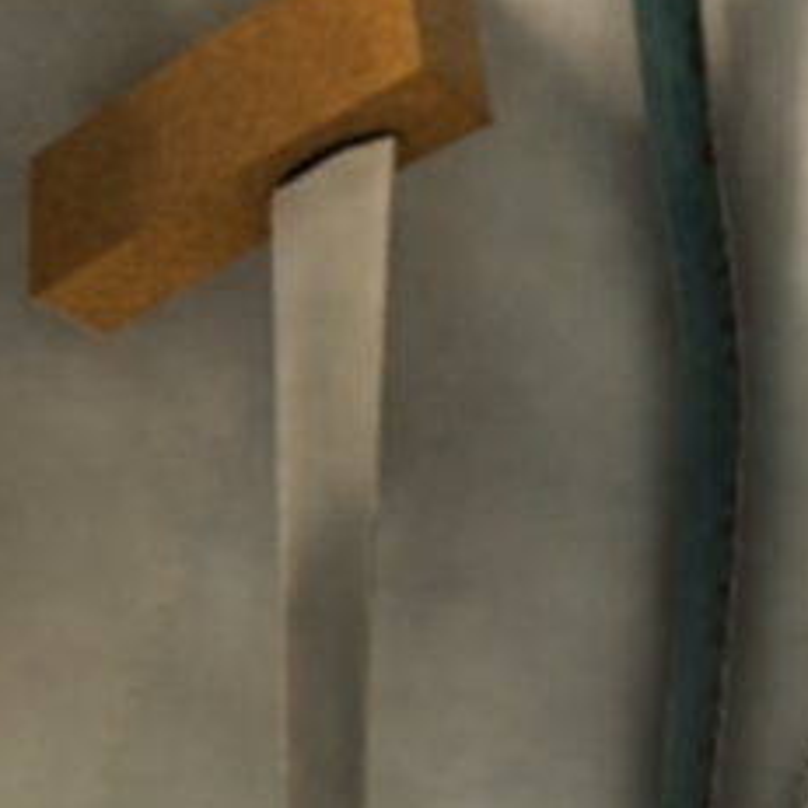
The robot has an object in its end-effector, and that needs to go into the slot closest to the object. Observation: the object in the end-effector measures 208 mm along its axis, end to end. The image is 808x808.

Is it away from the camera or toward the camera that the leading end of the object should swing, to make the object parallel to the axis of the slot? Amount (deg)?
0°
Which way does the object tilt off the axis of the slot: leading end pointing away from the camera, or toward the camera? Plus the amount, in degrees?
0°
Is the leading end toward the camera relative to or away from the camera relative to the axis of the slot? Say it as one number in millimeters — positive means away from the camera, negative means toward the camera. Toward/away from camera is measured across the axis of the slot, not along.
-1.6
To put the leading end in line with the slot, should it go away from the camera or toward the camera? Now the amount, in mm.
Away, 1.6 mm
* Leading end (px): x=329, y=161
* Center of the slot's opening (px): x=330, y=162
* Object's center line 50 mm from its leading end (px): x=354, y=529
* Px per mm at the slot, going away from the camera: 6.0
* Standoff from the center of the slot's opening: 1.4 mm
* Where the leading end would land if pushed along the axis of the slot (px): x=328, y=152
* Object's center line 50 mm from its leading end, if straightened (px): x=360, y=529
